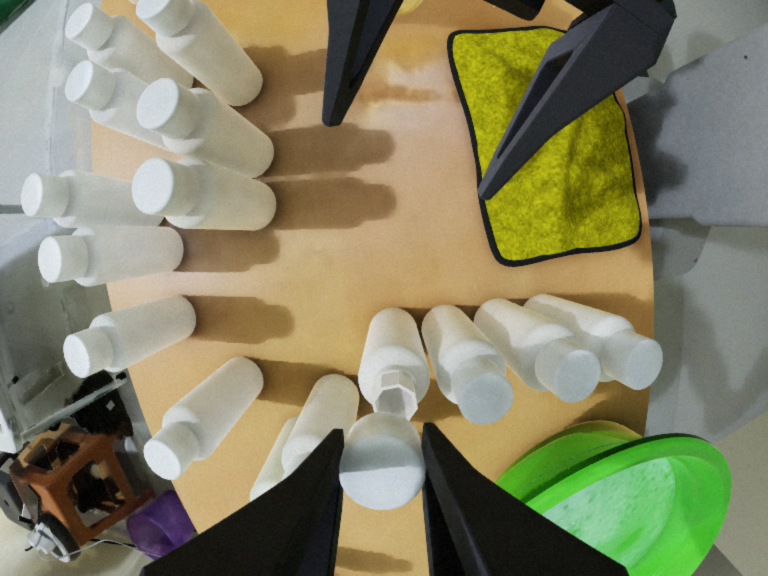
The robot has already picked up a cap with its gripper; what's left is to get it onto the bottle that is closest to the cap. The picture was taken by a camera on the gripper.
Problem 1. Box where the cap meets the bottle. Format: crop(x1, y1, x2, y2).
crop(300, 370, 490, 560)
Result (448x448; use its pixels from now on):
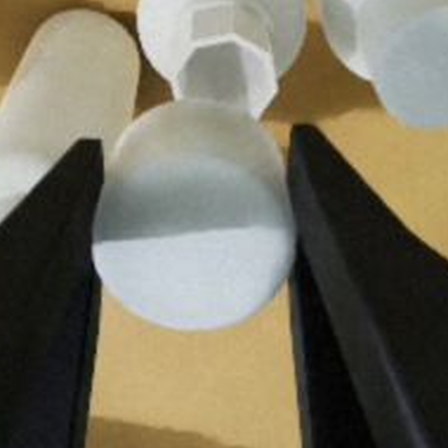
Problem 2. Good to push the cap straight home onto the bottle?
Not yet. Swing the cap's back end 10° further from the camera, pivoting on its leading end. Move the cap 4 mm to the right and 2 mm further from the camera. Then push it straight on.
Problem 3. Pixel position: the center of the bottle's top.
[223, 82]
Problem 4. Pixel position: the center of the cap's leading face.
[196, 179]
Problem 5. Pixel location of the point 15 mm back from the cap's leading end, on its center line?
[194, 222]
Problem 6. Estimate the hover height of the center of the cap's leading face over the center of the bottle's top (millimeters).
36
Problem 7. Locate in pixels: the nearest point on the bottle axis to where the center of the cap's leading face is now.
[225, 189]
